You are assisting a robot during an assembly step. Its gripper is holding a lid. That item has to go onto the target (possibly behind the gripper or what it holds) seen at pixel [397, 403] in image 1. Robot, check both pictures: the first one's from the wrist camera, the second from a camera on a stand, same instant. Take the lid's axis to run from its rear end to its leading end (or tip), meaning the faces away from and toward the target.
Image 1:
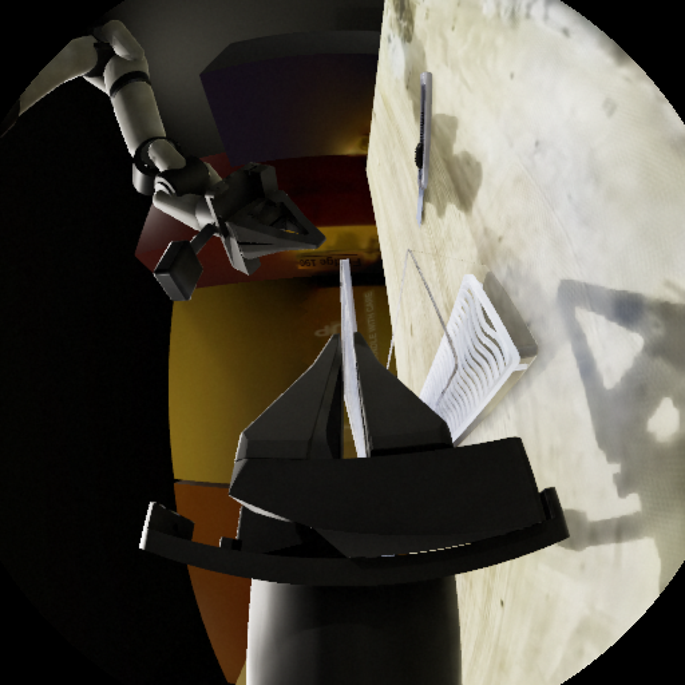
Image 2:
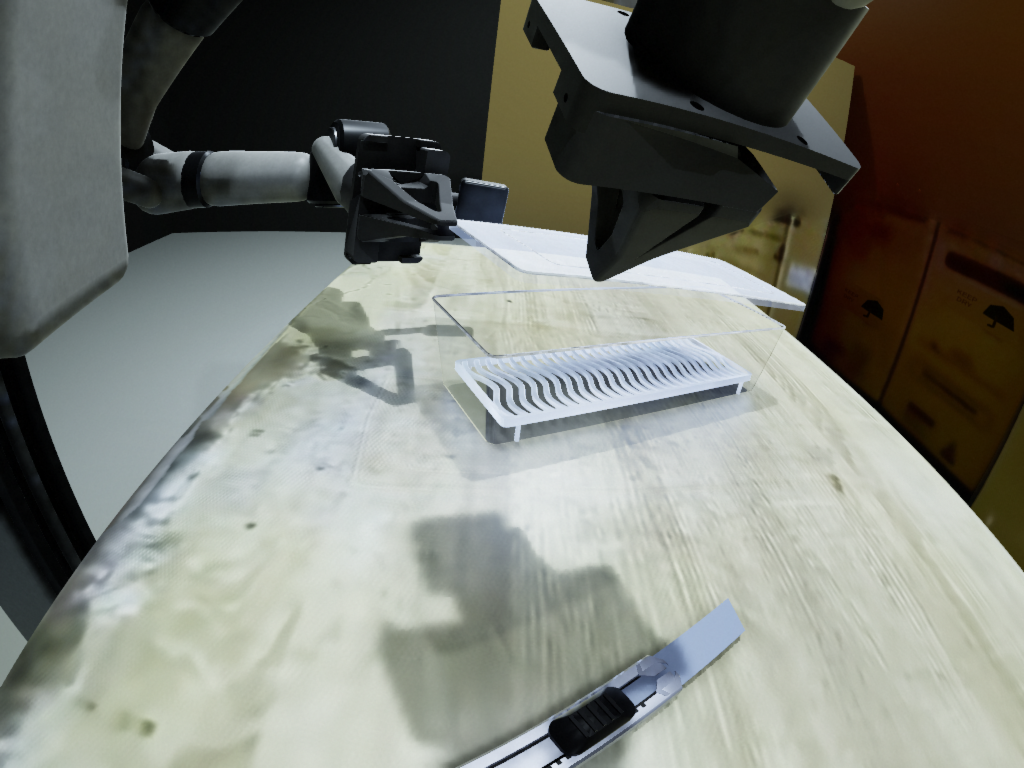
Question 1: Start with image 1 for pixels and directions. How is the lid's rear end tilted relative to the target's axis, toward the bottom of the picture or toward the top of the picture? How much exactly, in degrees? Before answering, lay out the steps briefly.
Leading end at (364, 412)
10 mm back along its center line: (354, 413)
If it were straight, that would be at (354, 413)
The difference has a component of 0.1 px toward the top of the picture
At about 1.0 px/mm, that's 0.1 / 1.0 = 0.1 mm
Its rear end leans asin(0.1 / 10) = 1° that way, so its leading end points toward the bottom of the picture
Final answer: Up, 1 deg

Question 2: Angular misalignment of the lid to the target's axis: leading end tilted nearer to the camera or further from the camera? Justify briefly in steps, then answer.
If it were straight, the lid would be seen about 85° from end-on
It's seen about 91° from end-on
Its rear end leans 91 - 85 = 6° further from the camera, so its leading end points nearer to the camera
Final answer: Nearer

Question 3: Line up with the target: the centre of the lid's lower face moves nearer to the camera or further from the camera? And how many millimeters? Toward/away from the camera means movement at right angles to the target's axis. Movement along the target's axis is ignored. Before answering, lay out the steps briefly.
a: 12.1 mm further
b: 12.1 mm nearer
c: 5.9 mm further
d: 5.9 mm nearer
Image 1: leading end at (364, 412), target at (397, 403)
Image 2: leading end at (653, 269), target at (632, 310)
Let g be the gap along the axis, d the offset away from image 1's camera, and s the offset downward in image 1
s ≈ 5.5 mm
In image 1 it looks 33.4 mm out along the axis: 0.98 g + 0.21 d = 33.4
In image 2 it looks 10.0 mm across the axis (right is positive): 0.96 d - 0.29 s = 10.0
Solving: g = 31.5 mm, d = 12.1 mm
Final answer: b

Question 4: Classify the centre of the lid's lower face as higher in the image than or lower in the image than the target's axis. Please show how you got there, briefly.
Leading end at (364, 412), target at (397, 403)
Gap along the axis ≈ 31.5 mm
Pushed straight on, it lands at (395, 409)
Its miss has a component of 5.5 px toward the bottom of the picture
Scale that way ≈ 1.01 px/mm
Offset = 5.5 / 1.01 = 5.4 mm
Final answer: Lower

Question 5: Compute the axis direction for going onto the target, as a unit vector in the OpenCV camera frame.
[1.00, -0.07, 0.03]

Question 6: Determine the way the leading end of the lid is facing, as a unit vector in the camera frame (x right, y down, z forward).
[0.99, -0.09, -0.08]

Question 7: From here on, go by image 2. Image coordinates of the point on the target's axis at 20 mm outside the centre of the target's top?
(637, 284)

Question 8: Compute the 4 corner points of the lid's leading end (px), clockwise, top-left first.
(446, 226), (718, 265), (805, 311), (518, 282)

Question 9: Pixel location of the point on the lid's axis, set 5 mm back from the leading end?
(655, 263)

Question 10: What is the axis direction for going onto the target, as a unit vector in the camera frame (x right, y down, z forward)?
[-0.10, 0.88, 0.46]

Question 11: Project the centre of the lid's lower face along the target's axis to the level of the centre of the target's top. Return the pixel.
(645, 309)
